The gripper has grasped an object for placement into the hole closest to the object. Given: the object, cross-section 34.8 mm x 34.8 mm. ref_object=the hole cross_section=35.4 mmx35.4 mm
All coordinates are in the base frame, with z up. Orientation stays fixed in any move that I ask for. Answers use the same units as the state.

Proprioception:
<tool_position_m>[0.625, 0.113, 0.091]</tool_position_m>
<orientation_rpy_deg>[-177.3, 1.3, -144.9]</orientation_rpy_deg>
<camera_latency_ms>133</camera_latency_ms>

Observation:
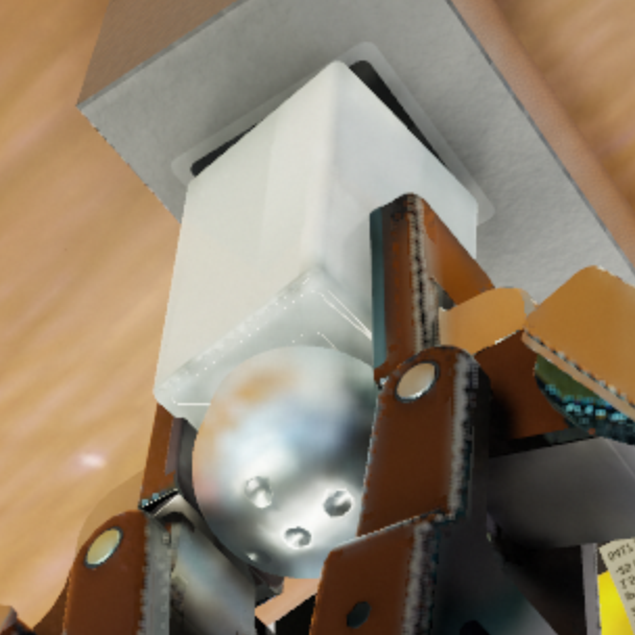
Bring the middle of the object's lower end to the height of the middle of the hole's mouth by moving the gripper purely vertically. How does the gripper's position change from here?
[0.000, 0.000, -0.002]

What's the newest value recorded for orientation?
[-177.3, 1.3, -144.9]
